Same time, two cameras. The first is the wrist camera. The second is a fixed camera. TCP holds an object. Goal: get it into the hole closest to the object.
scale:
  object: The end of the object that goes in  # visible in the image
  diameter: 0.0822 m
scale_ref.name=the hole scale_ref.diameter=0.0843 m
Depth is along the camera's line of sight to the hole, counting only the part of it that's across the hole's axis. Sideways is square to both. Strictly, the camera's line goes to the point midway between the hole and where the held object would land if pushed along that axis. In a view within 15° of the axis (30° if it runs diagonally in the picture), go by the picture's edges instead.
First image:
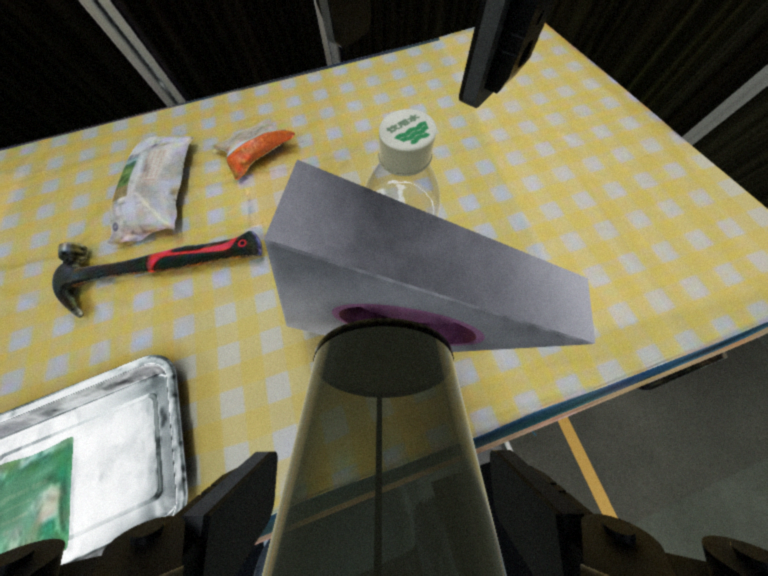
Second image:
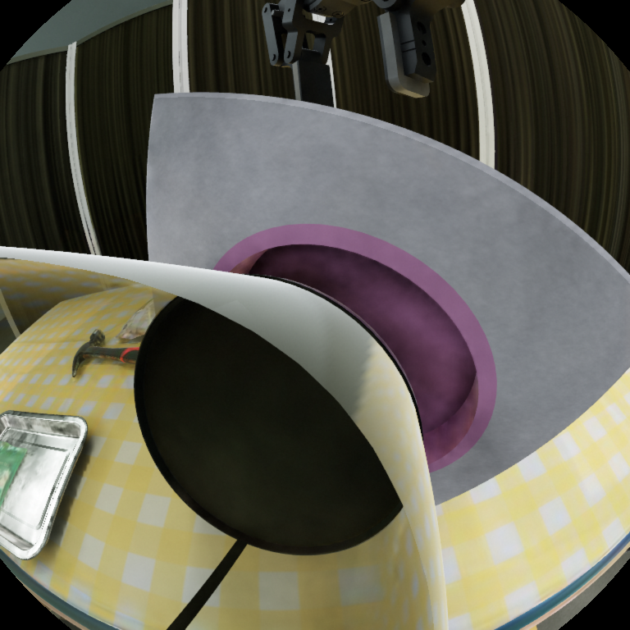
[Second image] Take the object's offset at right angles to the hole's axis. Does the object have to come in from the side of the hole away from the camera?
Yes
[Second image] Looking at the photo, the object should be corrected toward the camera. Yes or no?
Yes
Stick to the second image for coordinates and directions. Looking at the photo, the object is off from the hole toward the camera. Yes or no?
No
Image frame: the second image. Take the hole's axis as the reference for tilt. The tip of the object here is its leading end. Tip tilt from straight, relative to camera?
28.2° away from the camera.
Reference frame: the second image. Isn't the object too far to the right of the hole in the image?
No
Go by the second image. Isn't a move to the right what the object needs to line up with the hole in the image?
Yes
